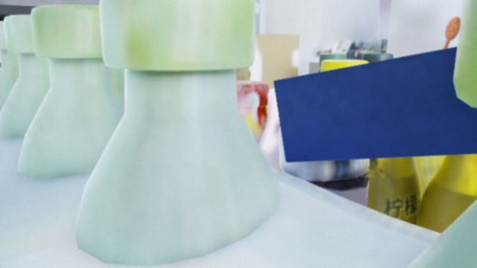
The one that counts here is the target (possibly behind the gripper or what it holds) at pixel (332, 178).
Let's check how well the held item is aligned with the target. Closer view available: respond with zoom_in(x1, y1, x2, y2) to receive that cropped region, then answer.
zoom_in(270, 110, 420, 260)
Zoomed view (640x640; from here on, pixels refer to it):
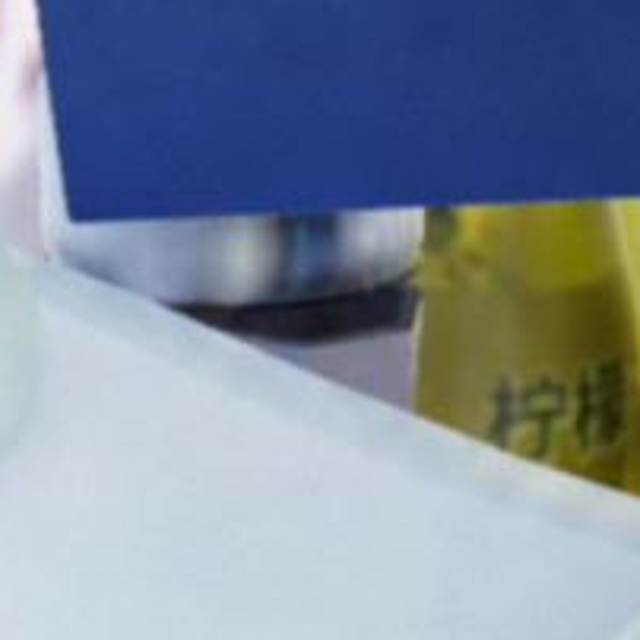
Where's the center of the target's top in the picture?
[266, 290]
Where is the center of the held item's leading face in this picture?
[229, 255]
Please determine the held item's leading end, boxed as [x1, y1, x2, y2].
[44, 210, 422, 311]
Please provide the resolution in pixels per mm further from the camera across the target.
3.9
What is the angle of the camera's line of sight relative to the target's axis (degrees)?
71°
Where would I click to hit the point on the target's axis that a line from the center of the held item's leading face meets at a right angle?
[268, 264]
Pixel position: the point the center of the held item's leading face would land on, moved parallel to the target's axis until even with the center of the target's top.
[228, 281]
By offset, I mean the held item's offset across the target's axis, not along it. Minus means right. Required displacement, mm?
-3 mm
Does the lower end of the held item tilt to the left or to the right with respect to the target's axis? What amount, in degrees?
Right, 4°
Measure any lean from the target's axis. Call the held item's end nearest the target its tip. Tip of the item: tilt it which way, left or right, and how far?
4° to the left
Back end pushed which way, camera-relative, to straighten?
Toward the camera.
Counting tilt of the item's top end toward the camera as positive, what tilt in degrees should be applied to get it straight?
2°
